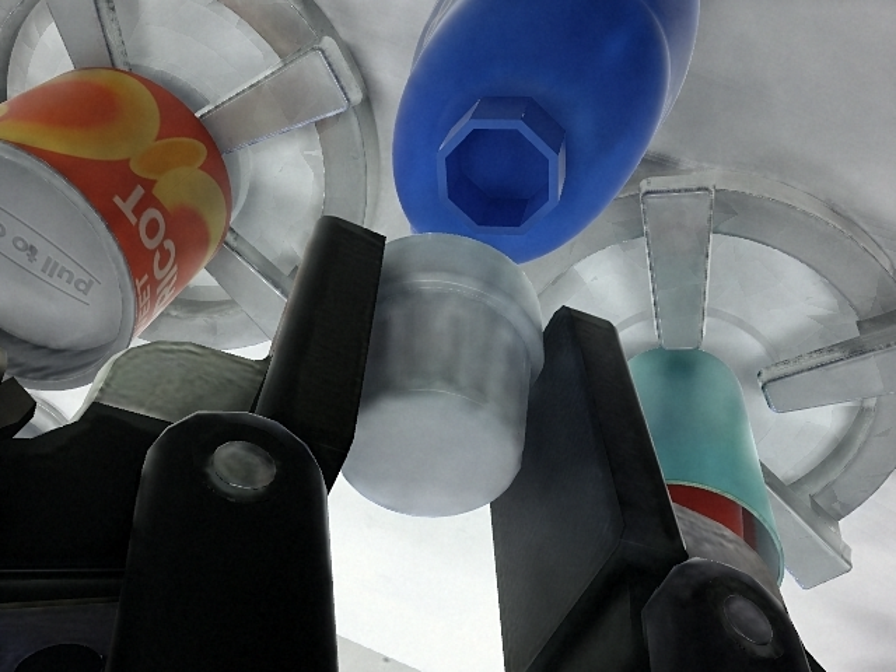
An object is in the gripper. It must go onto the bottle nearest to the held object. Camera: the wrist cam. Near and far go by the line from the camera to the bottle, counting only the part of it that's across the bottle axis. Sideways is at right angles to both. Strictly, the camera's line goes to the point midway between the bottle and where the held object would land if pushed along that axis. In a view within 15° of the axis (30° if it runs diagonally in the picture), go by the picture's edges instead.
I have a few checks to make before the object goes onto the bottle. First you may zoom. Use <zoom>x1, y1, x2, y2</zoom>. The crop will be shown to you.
<zoom>150, 50, 650, 550</zoom>
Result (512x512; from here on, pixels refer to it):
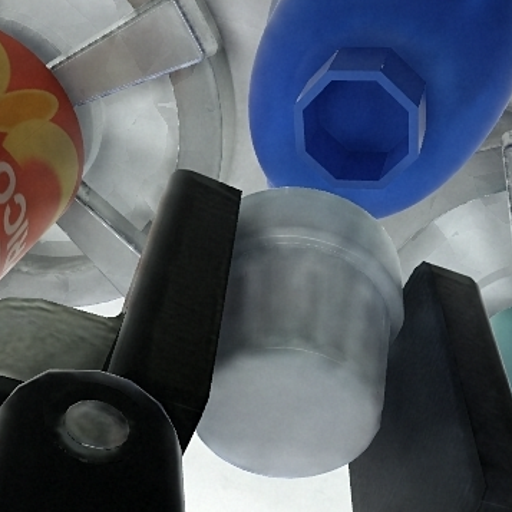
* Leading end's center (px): (295, 274)
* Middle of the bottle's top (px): (355, 131)
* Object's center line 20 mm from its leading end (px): (286, 393)
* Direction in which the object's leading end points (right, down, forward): [0.04, -0.61, 0.79]
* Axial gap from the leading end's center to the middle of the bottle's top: 35.7 mm
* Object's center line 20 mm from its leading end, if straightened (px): (251, 373)
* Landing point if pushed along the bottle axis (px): (347, 156)
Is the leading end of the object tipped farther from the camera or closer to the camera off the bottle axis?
Closer
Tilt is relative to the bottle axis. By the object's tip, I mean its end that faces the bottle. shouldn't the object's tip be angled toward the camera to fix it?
no
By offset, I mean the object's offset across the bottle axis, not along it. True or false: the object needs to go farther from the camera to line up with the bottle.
False
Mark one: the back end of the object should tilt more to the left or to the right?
left
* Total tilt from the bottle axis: 11.8 deg
